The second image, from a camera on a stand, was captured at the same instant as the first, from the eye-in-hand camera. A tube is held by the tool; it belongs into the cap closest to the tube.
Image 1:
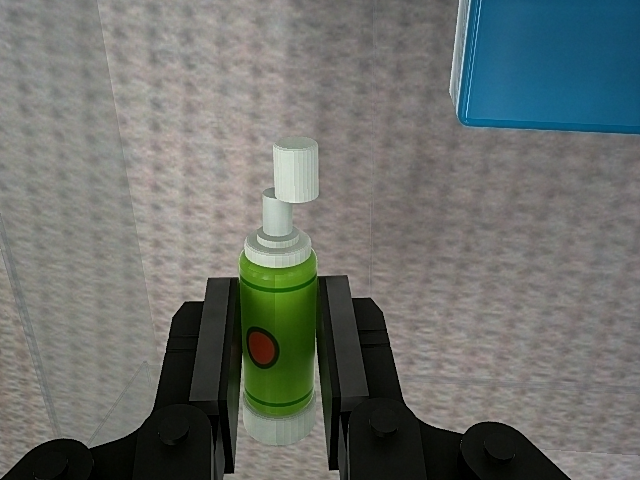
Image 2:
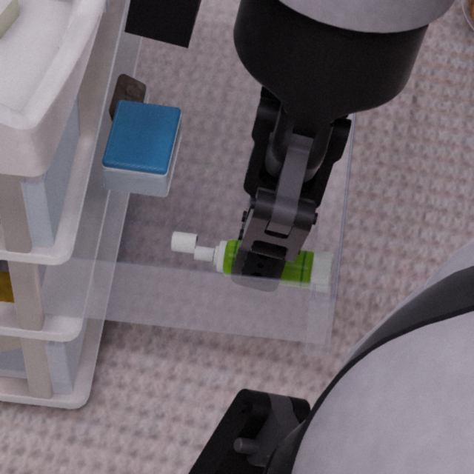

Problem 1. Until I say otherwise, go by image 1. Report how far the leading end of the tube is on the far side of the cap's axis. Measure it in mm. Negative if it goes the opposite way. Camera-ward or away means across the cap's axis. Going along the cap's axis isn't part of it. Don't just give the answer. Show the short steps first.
Image 1: leading end at [277, 192], cap at [296, 194]
Image 2: leading end at [195, 252], cap at [196, 243]
Let g be the gap along the axis, d the offset away from image 1's camera, and s the offset to the right in image 1
s ≈ -4.0 mm
In image 1 it looks -0.4 mm out along the axis: 0.92 g - 0.38 d - 0.01 s = -0.4
In image 2 it looks 4.0 mm across the axis (down is positive): 0.71 d - 0.71 s = 4.0
Solving: g = 0.2 mm, d = 1.6 mm
Final answer: 1.6

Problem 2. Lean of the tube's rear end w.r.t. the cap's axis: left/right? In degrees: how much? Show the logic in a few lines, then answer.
Leading end at [277, 192]
50 mm back along its center line: [279, 377]
If it were straight, that would be at [284, 378]
The difference has a component of 5.5 px left
At about 4.02 px/mm, that's 5.5 / 4.02 = 1.4 mm
Its rear end leans asin(1.4 / 50) = 2° that way, so its leading end points right
Final answer: Left, 2°
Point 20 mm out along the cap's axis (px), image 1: [298, 276]
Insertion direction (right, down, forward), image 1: [-0.01, -0.89, -0.45]
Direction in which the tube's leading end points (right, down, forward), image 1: [0.02, -0.89, -0.46]
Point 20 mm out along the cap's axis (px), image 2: [238, 249]
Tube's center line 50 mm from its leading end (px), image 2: [301, 268]
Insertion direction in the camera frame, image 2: [-0.99, -0.12, 0.07]
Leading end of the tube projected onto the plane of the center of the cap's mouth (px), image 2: [194, 252]
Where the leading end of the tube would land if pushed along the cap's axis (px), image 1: [277, 191]

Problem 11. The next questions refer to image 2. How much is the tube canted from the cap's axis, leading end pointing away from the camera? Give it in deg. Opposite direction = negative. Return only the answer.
1
